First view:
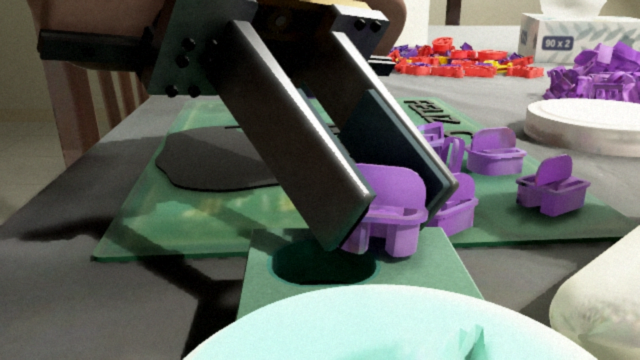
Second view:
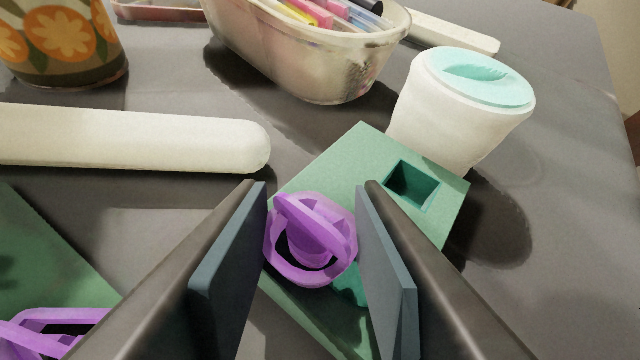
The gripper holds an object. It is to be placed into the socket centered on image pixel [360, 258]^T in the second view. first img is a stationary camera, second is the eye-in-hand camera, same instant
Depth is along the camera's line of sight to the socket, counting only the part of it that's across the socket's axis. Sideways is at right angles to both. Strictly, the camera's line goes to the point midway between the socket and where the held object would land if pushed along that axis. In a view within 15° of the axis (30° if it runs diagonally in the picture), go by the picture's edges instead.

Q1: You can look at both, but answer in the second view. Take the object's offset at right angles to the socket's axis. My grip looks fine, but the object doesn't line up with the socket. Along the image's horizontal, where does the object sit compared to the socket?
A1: To the left of it.
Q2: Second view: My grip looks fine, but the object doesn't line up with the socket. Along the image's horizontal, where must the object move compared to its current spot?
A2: To the right of it.
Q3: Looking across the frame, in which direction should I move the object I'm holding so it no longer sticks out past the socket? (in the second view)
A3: To the right.
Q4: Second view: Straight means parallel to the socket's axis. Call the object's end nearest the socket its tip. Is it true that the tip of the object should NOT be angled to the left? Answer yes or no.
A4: no
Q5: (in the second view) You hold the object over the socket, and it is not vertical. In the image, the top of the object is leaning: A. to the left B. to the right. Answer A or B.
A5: A
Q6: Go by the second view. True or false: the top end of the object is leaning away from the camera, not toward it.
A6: False
